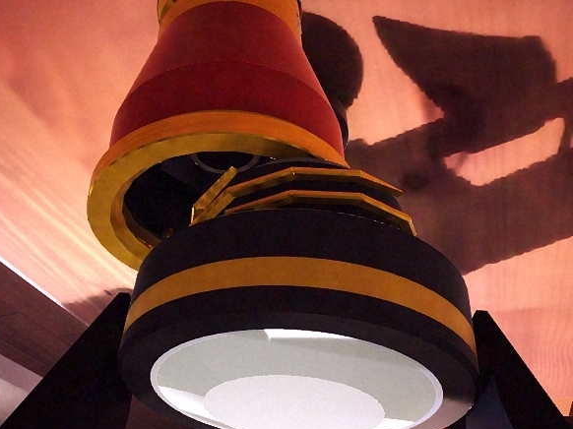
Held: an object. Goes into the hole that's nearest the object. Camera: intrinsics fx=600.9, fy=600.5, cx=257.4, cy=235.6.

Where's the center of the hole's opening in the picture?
(224, 226)
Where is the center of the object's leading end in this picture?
(303, 209)
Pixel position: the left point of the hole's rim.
(115, 228)
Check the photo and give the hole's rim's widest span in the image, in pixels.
220 px
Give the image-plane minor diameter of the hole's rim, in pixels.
127 px
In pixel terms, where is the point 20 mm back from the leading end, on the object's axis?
(298, 306)
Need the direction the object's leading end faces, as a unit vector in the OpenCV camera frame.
[0.09, -0.81, 0.58]
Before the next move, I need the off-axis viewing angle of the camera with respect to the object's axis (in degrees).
51.4 degrees
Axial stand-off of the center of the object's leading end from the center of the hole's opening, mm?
4.4 mm
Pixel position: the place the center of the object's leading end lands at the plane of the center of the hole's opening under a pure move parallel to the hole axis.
(302, 189)
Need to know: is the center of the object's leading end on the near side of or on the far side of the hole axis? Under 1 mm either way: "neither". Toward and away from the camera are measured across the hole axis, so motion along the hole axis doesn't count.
near side
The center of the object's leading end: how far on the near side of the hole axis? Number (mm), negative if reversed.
11.5
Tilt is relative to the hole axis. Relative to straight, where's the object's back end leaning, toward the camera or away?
It's leaning toward the camera.
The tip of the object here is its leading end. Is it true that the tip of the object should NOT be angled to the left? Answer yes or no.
no
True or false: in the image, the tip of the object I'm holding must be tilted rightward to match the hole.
False
